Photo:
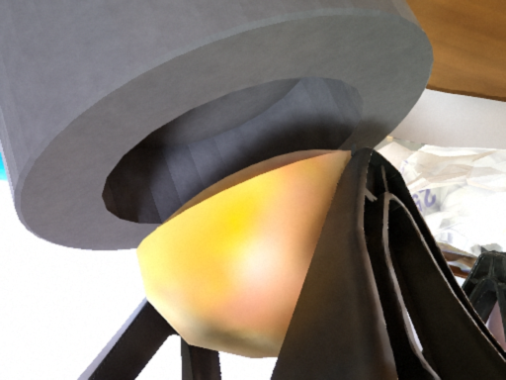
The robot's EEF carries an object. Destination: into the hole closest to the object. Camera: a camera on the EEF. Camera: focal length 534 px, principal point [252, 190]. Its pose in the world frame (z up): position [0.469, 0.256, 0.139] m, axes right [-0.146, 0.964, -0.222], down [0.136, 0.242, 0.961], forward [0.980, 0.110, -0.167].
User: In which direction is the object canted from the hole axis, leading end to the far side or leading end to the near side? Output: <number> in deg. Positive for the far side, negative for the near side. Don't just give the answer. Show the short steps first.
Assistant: Leading end at [247, 196]
20 mm back along its center line: [280, 267]
If it were straight, that would be at [277, 267]
The difference has a component of 0.9 px to the far side
At about 0.72 px/mm, that's 0.9 / 0.72 = 1.2 mm
Its back end leans asin(1.2 / 20) = 3° that way, so its leading end points to the near side
=> -3
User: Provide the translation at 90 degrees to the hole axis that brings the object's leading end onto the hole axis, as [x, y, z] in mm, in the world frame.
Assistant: [-9.6, -2.0, -1.7]
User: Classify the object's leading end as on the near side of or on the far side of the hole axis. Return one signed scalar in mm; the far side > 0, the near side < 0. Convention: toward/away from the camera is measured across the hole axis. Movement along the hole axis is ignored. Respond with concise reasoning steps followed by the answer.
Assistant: Leading end at [247, 196], hole at [238, 162]
Gap along the axis ≈ 5.8 mm
Pushed straight in, it lands at [239, 177]
Its miss has a component of 14.3 px to the far side
Scale that way ≈ 1.44 px/mm
Offset = 14.3 / 1.44 = 9.9 mm
=> +9.9
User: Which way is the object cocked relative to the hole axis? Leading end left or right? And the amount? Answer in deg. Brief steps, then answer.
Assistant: Leading end at [247, 196]
20 mm back along its center line: [280, 267]
If it were straight, that would be at [277, 267]
The difference has a component of 3.0 px right
At about 4.04 px/mm, that's 3.0 / 4.04 = 0.7 mm
Its back end leans asin(0.7 / 20) = 2° that way, so its leading end points left
=> left, 2°
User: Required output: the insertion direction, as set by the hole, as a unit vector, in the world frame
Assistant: [0.25, -0.53, -0.81]
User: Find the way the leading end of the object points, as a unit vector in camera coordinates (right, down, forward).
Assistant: [-0.41, -0.87, 0.26]
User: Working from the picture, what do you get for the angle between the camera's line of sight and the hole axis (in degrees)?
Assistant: 68°
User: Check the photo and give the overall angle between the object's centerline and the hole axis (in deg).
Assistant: 4°
